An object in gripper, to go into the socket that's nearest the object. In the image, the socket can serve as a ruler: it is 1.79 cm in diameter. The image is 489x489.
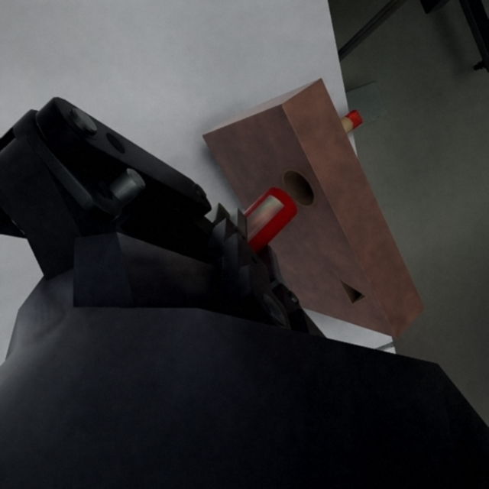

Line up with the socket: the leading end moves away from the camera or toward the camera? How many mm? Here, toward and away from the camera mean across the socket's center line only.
Away, 2 mm

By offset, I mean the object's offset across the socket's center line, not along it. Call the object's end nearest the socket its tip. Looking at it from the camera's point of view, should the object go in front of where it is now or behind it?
behind

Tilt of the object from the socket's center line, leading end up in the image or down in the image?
Up

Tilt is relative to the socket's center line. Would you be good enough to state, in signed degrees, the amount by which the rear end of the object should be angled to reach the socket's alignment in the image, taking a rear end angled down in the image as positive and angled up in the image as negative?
-6°
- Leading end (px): [282, 201]
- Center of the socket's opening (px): [298, 188]
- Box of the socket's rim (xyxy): [283, 170, 313, 205]
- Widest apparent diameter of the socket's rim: 40 px
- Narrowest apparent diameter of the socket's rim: 22 px
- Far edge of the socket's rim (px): [290, 194]
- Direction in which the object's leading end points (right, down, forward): [0.66, -0.67, 0.34]
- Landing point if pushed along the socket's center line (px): [301, 187]
